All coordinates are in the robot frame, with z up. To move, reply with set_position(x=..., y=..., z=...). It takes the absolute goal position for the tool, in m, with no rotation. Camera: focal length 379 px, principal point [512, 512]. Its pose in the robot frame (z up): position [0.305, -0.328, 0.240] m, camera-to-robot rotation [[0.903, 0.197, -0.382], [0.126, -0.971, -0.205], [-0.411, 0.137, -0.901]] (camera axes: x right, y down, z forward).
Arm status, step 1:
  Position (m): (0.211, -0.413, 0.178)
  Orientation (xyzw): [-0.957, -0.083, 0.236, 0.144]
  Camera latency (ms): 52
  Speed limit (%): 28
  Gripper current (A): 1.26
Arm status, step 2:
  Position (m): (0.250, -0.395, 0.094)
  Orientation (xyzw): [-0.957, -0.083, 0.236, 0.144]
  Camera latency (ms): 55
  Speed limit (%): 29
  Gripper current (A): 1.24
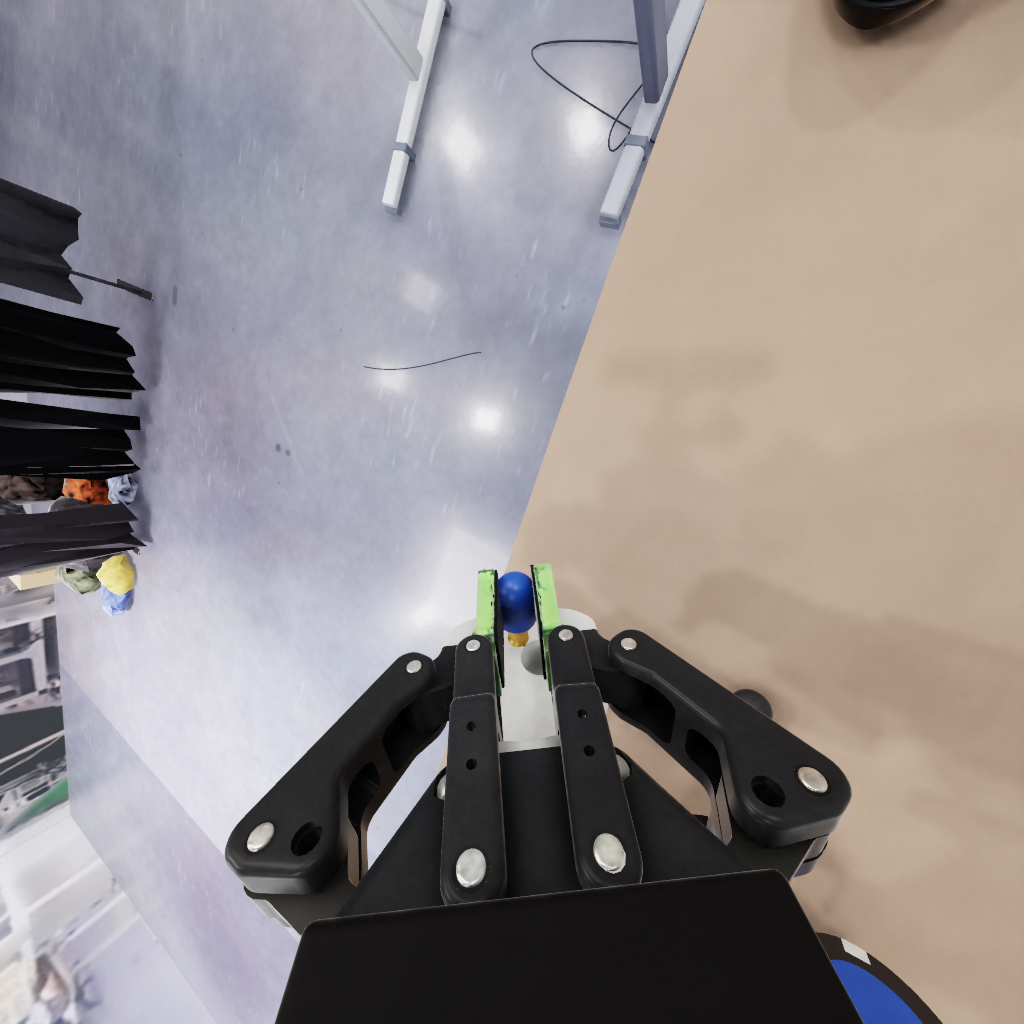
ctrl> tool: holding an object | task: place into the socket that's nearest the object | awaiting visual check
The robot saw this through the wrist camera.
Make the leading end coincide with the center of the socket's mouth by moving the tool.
set_position(x=0.258, y=-0.409, z=0.079)
